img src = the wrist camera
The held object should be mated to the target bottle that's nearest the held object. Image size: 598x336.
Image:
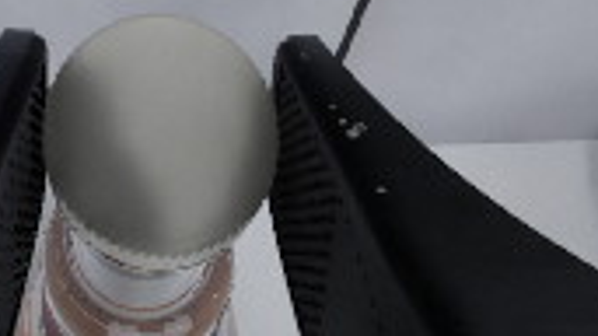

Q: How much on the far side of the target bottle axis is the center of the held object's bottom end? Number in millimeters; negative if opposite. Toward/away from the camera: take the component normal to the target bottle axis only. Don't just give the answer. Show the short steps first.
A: Lower end at [156, 151], target bottle at [145, 200]
Gap along the axis ≈ 27.6 mm
Pushed straight on, it lands at [144, 224]
Its miss has a component of 22.8 px toward the camera
Scale that way ≈ 6.0 px/mm
Offset = 22.8 / 6.0 = 3.8 mm
=> -3.8

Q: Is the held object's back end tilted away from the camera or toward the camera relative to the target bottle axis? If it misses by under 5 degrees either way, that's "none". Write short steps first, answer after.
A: If it were straight, the held object would be seen about 25° from end-on
It's seen about 13° from end-on
Its back end leans 25 - 13 = 12° toward the camera, so its lower end points away from the camera
=> Toward

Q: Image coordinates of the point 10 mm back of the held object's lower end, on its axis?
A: [159, 134]

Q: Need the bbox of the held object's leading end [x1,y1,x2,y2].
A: [48, 45, 265, 273]
